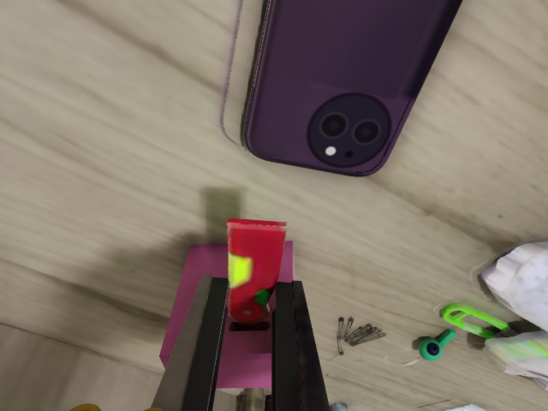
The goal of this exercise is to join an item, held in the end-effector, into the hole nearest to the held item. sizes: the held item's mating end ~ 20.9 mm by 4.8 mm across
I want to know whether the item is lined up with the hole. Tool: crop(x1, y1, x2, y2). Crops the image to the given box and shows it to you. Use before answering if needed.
crop(130, 190, 330, 390)
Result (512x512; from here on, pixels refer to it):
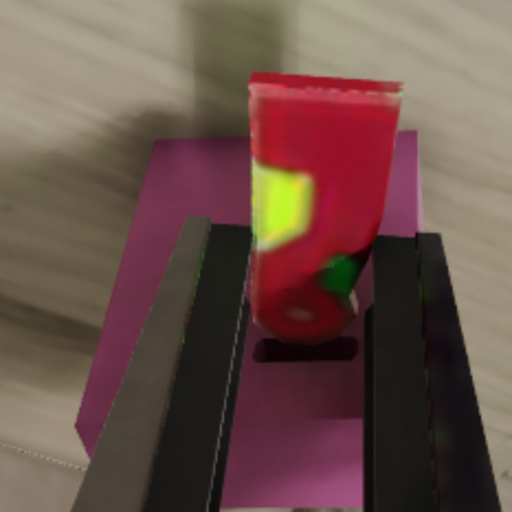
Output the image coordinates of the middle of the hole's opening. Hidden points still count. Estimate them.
[305, 349]
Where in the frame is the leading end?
[301, 337]
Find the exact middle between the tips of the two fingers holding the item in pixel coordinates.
[310, 280]
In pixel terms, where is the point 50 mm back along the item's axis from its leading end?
[316, 174]
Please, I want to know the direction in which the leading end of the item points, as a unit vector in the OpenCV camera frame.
[-0.09, 0.74, 0.67]
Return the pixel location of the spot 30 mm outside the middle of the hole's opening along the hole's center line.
[286, 253]
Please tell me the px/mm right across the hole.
4.9
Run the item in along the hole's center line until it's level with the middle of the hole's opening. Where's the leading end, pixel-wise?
[305, 356]
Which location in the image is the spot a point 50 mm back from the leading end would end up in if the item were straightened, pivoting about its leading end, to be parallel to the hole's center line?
[266, 158]
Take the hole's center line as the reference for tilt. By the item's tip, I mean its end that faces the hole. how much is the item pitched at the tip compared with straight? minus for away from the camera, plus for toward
-6°
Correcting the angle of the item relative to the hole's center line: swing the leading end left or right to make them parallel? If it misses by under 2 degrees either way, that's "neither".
Right
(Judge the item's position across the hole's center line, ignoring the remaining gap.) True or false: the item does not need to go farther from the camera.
False
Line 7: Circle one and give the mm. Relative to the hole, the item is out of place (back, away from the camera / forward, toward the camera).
Forward, toward the camera, 1.6 mm
